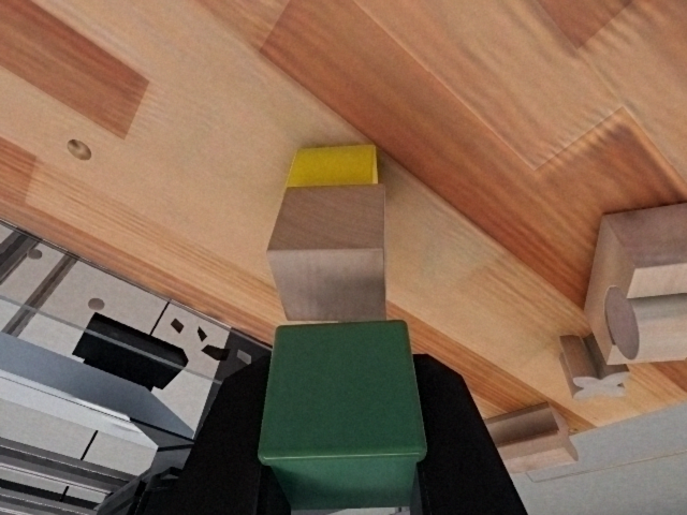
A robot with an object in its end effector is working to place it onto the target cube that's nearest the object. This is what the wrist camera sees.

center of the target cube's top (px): [330, 290]
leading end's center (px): [344, 357]
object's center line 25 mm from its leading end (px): [346, 468]
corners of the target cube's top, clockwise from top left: [264, 252], [384, 250], [386, 323], [286, 322]
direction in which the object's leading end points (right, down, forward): [-0.01, -0.68, 0.73]
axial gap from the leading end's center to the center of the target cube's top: 19.0 mm
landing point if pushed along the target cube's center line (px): [350, 297]
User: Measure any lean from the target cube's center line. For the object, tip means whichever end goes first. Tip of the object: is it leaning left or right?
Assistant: Left.
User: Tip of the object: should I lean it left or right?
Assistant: Right.
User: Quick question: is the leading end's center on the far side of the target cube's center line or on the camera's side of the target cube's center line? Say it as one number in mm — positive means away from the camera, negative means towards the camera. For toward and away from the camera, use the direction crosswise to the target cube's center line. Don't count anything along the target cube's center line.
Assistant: 1.8
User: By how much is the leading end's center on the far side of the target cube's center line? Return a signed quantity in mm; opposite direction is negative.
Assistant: 1.8
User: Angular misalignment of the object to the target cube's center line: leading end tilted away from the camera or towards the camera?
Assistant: away
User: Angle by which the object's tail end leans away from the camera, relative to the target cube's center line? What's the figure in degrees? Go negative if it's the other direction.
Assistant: -2
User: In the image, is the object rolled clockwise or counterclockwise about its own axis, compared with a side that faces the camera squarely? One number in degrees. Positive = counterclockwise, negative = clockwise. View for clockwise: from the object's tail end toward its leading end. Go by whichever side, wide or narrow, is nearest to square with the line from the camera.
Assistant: 3
